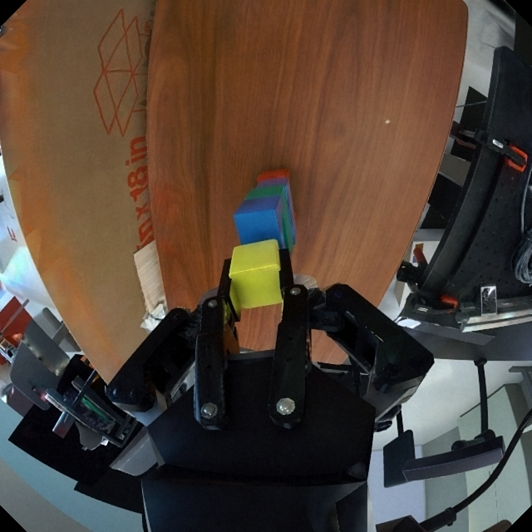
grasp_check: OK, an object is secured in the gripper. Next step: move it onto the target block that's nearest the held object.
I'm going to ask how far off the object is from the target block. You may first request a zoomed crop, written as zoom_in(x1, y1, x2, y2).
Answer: zoom_in(190, 190, 320, 320)
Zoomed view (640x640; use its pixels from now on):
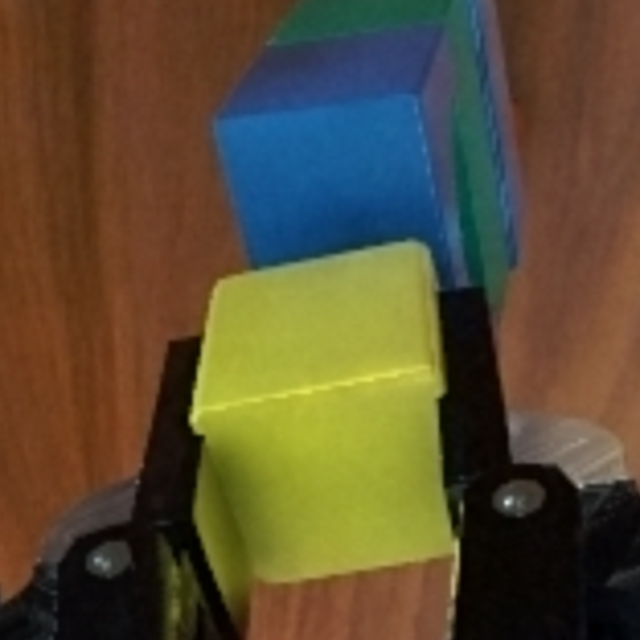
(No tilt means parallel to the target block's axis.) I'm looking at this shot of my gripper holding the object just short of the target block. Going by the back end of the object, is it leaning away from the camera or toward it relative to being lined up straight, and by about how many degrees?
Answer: Toward the camera, 3°
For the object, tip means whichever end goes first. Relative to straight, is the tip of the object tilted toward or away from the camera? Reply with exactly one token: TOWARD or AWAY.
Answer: AWAY
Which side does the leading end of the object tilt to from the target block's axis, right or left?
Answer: Left
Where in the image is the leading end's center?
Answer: [344, 343]
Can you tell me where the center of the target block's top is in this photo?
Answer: [356, 302]
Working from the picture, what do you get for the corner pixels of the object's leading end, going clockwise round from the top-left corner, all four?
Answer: [210, 277], [427, 231], [469, 405], [270, 443]
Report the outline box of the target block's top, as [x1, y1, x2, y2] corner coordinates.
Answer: [205, 93, 489, 470]
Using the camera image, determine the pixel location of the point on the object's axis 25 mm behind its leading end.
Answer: [342, 461]
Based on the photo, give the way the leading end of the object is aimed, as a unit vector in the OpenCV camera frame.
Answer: [-0.01, -0.58, 0.81]
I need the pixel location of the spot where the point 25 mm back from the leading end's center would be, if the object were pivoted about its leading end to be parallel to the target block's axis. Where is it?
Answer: [305, 460]
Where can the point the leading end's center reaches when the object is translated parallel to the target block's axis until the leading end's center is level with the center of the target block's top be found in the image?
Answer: [356, 306]
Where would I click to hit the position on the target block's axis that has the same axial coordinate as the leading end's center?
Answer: [344, 339]
